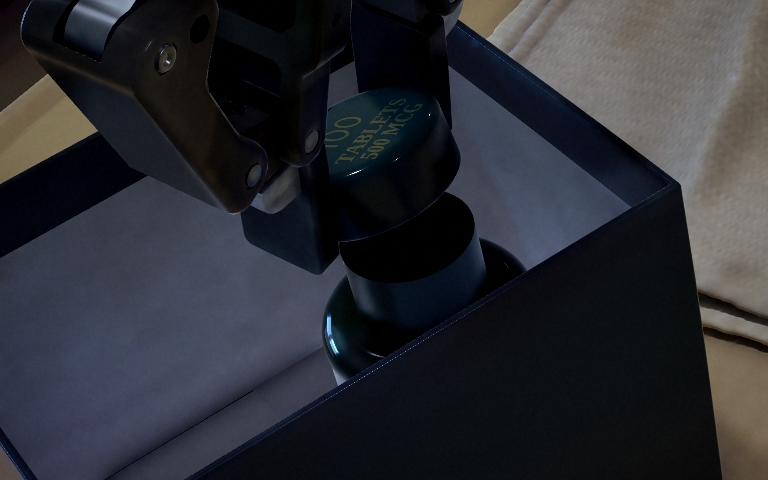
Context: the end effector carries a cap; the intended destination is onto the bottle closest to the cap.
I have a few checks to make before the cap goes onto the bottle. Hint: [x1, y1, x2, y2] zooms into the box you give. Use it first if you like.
[260, 70, 560, 370]
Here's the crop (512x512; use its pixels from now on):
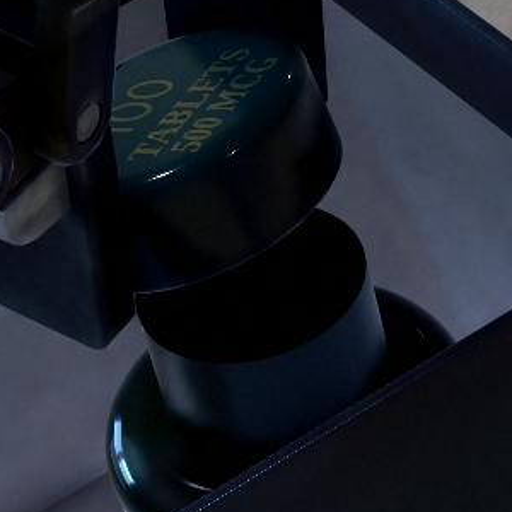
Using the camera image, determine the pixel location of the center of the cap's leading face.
(205, 203)
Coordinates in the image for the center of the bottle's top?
(250, 280)
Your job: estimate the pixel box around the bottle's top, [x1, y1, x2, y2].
[135, 201, 366, 363]
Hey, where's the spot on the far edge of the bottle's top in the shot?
(229, 207)
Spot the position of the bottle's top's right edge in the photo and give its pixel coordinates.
(365, 248)
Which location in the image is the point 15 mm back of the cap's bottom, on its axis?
(159, 110)
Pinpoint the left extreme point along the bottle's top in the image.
(135, 312)
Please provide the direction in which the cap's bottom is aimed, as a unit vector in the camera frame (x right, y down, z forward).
[0.39, 0.78, 0.48]
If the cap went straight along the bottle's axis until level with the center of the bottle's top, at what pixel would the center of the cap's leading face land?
(217, 246)
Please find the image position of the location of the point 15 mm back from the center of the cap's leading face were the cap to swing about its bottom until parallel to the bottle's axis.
(180, 116)
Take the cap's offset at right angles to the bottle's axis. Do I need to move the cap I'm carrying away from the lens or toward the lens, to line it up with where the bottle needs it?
I need to move it toward the lens.
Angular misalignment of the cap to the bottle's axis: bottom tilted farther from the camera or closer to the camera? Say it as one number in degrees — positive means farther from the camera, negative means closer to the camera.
-12
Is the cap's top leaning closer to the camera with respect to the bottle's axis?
No
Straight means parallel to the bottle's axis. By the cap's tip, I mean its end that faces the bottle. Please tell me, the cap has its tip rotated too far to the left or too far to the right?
Too far to the right.
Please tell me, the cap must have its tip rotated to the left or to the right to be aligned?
To the left.
